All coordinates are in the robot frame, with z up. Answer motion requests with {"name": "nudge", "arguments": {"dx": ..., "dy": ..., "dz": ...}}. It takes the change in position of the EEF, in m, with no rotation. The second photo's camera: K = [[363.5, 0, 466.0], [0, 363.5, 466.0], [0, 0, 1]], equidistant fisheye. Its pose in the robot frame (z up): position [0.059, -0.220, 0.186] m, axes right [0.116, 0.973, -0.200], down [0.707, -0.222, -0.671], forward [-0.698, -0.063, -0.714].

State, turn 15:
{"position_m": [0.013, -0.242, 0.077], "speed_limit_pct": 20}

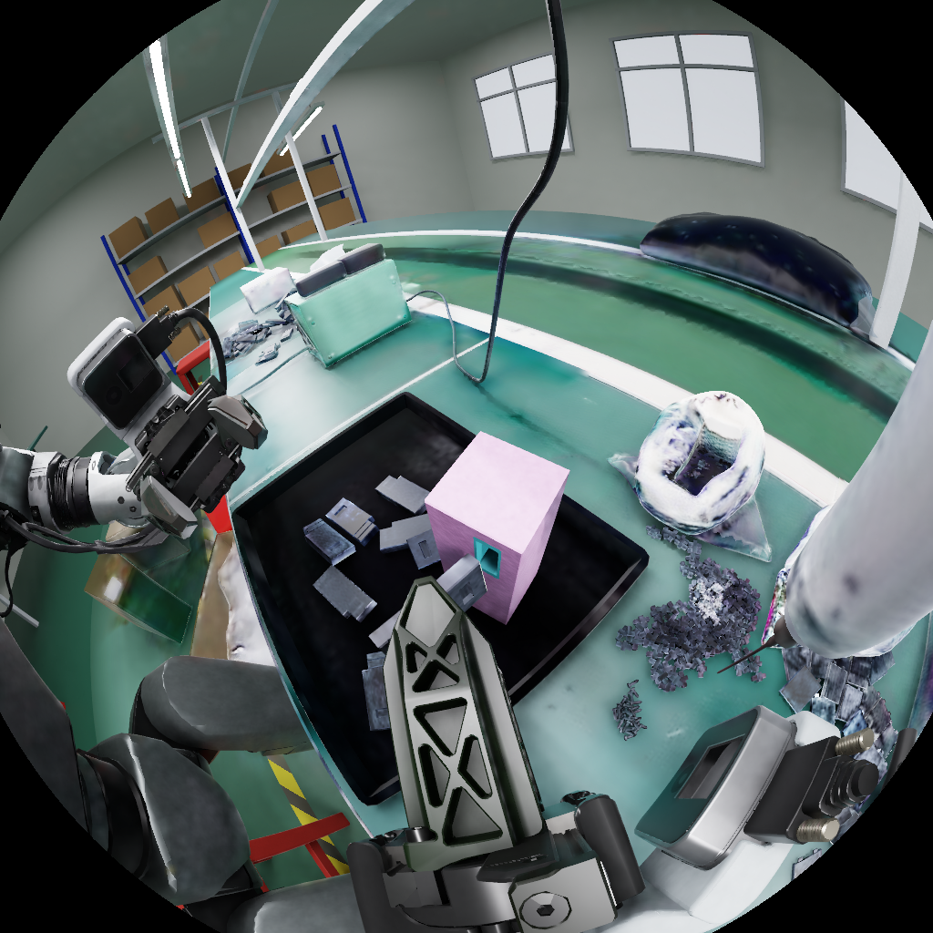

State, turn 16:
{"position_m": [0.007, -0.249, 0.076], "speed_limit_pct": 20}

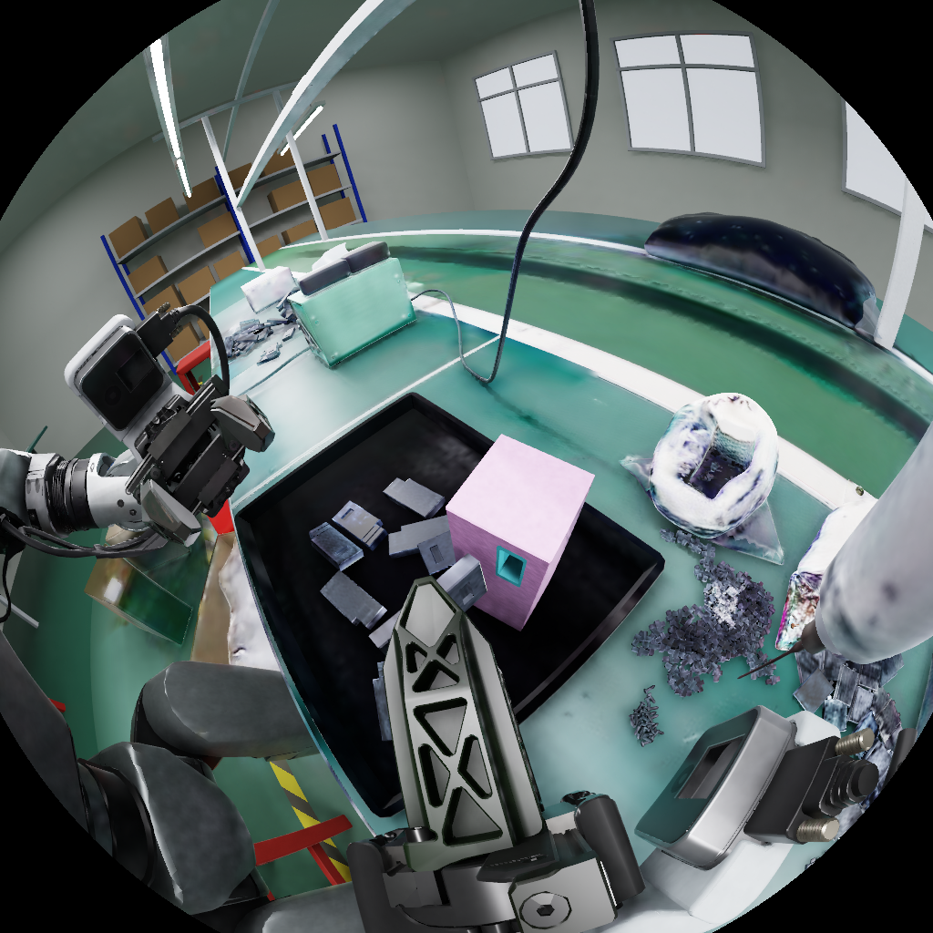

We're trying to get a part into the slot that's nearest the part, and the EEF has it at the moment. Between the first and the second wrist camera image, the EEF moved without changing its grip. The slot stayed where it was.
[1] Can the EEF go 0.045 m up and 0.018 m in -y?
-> {"name": "nudge", "arguments": {"dx": 0.000, "dy": -0.018, "dz": 0.045}}

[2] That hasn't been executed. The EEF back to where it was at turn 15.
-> {"name": "nudge", "arguments": {"dx": 0.006, "dy": 0.007, "dz": 0.001}}

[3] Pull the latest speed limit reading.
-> 20%
